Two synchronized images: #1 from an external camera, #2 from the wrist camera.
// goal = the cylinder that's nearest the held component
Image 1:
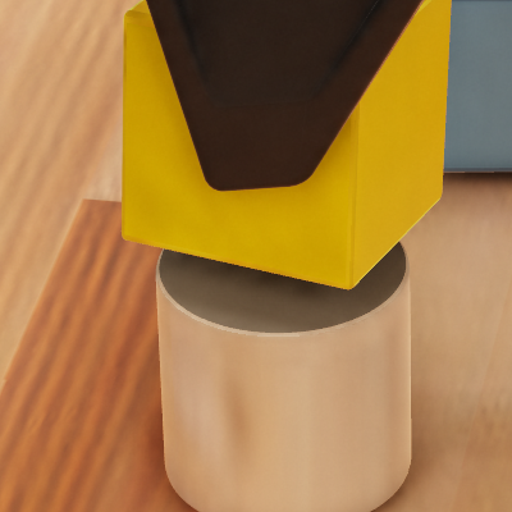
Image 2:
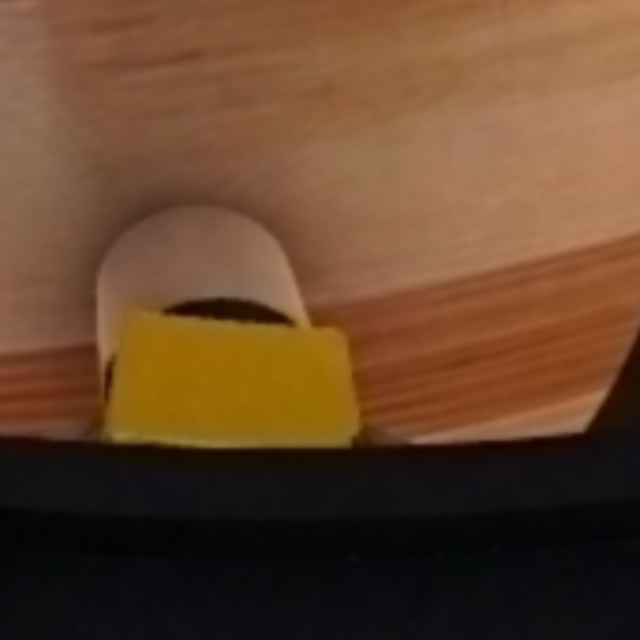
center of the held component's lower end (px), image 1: [284, 219]
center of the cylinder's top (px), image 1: [282, 263]
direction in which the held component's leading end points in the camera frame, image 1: [-0.07, 0.89, 0.45]
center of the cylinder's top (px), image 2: [214, 388]
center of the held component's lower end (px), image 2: [222, 411]
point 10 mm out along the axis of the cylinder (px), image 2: [222, 428]
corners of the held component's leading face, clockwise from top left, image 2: [122, 307], [345, 327], [315, 501], [105, 483]
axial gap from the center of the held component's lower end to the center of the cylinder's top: 7 mm
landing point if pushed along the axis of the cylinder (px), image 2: [216, 385]
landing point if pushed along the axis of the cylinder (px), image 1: [285, 265]
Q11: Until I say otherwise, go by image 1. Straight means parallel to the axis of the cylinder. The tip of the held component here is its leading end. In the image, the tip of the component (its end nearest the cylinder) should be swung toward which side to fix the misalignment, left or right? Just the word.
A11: right
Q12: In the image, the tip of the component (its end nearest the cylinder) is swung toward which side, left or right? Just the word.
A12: left
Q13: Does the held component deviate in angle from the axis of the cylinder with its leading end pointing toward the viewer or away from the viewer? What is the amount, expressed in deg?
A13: toward, 6°
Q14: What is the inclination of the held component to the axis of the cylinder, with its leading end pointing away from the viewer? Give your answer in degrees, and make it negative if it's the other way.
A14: -6
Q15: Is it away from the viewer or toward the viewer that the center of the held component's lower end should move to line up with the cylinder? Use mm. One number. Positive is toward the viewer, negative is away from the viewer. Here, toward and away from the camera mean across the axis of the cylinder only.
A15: 0
